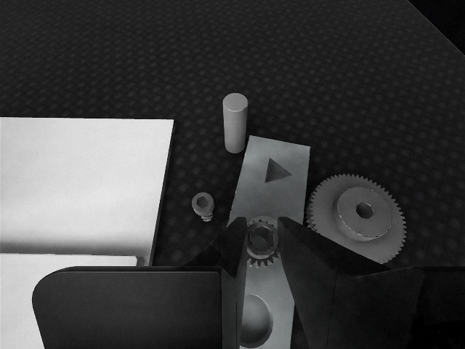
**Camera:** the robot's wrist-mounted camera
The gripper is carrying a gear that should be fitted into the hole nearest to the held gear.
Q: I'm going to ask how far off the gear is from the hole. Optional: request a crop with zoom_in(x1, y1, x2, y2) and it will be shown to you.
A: zoom_in(170, 180, 310, 320)
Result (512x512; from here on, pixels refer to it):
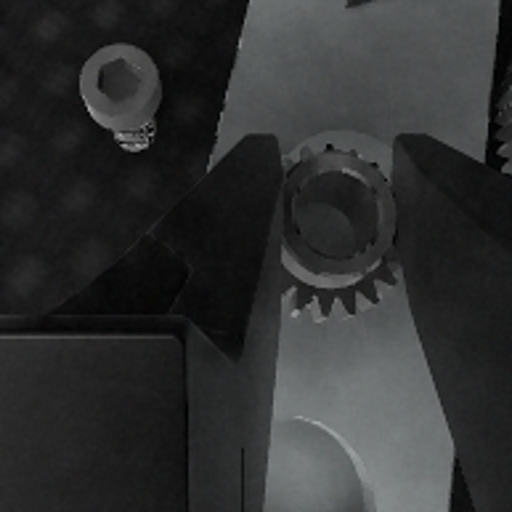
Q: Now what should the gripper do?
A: Move the gear 6.0 mm right and 8.5 mm toward the top of the picture. Then push it straight in.
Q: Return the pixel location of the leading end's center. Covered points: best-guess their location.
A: (319, 239)
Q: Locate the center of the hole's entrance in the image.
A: (345, 200)
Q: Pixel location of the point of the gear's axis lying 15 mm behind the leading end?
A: (331, 220)
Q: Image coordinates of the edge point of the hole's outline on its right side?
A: (418, 200)
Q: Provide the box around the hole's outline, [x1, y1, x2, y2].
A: [273, 130, 418, 276]
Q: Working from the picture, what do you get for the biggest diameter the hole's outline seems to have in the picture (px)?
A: 150
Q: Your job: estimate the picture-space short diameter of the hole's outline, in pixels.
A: 140
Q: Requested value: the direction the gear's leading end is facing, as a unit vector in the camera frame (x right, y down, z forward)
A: [-0.01, 0.44, 0.90]
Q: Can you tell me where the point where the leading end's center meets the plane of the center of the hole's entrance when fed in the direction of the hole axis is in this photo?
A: (311, 254)
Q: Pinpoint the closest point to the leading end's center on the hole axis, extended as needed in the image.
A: (356, 180)
